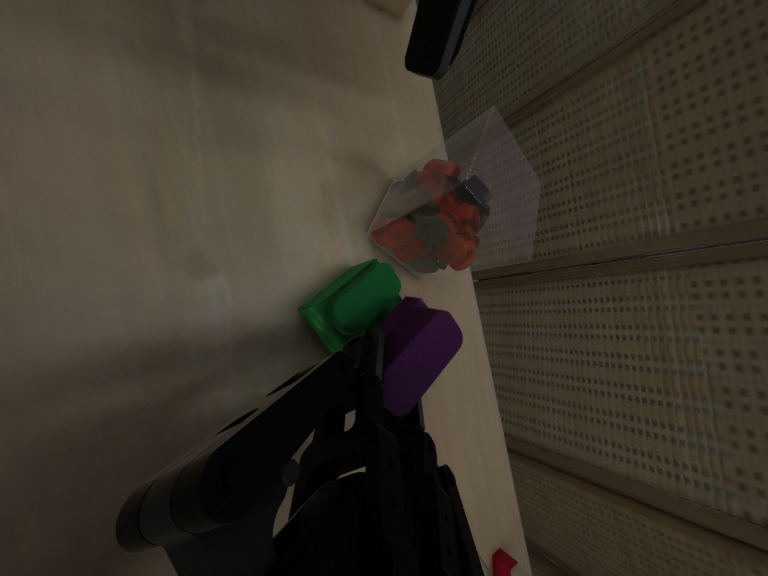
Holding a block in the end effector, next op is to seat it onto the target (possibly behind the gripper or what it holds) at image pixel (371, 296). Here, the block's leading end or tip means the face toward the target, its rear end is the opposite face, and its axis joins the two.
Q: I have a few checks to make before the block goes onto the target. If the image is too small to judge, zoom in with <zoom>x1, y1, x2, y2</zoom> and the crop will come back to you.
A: <zoom>200, 200, 510, 510</zoom>
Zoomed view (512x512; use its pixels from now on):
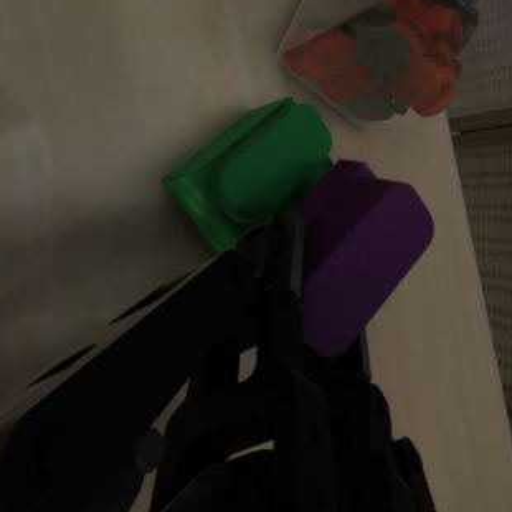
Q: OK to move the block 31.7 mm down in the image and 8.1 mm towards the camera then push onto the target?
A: Not yet. That move goes the wrong way. Swing the block's rear end 9° up in the image and 8° away from the camera, pivoting on its leading end. Twist it 4° clockwise, as seen from its rear end. Move the block 31.7 mm up in the image and 8.1 mm towards the camera. Then guide it straight on.
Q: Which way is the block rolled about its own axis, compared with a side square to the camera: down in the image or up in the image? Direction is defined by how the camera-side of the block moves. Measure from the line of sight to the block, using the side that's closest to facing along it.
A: Up
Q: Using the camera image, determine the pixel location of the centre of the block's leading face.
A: [309, 237]
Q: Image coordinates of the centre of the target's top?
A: [282, 159]
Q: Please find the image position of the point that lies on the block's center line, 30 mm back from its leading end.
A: [352, 258]
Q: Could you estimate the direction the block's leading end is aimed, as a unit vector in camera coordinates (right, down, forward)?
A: [-0.48, -0.04, 0.88]
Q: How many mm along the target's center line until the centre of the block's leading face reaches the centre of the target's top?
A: 8.1 mm
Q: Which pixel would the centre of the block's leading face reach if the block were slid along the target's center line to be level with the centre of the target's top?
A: [298, 235]
